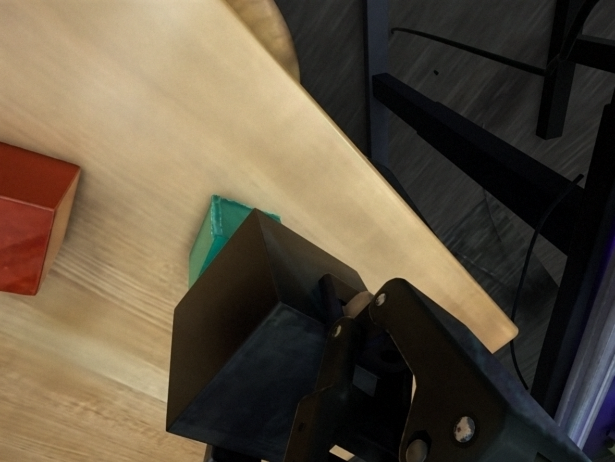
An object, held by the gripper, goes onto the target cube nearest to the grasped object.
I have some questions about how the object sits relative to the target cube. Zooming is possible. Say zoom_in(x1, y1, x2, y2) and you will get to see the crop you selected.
zoom_in(140, 180, 420, 460)
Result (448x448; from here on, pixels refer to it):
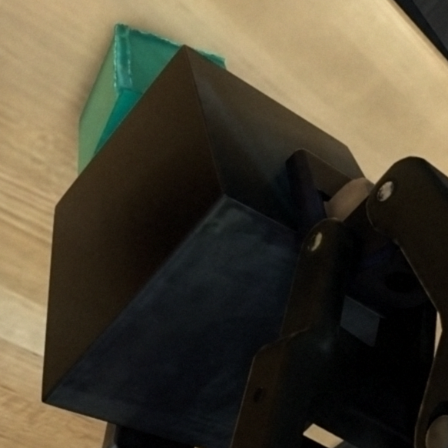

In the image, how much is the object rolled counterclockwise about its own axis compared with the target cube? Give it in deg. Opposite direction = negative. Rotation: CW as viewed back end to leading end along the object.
-14

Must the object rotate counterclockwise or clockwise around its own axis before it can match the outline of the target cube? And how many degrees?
Counterclockwise, 14 deg

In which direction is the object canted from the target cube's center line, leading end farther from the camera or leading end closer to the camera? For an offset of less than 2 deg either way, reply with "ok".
ok

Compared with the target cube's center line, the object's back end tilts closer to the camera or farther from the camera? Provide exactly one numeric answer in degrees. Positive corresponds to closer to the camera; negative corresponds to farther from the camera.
1

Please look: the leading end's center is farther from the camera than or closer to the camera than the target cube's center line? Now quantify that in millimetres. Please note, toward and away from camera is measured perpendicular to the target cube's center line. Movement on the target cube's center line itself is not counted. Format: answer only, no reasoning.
Closer, 6 mm

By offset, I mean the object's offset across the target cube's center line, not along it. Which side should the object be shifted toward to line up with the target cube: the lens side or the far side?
the far side

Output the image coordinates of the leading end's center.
(206, 174)

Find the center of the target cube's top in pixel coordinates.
(159, 158)

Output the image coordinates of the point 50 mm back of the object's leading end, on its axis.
(234, 294)

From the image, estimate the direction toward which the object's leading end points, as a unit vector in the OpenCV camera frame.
[-0.22, -0.48, 0.85]

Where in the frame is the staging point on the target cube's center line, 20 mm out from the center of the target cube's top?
(165, 196)

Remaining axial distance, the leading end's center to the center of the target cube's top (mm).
21 mm

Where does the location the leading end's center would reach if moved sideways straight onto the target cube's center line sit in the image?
(165, 197)

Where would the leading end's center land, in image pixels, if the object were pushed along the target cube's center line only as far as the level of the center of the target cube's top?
(197, 136)
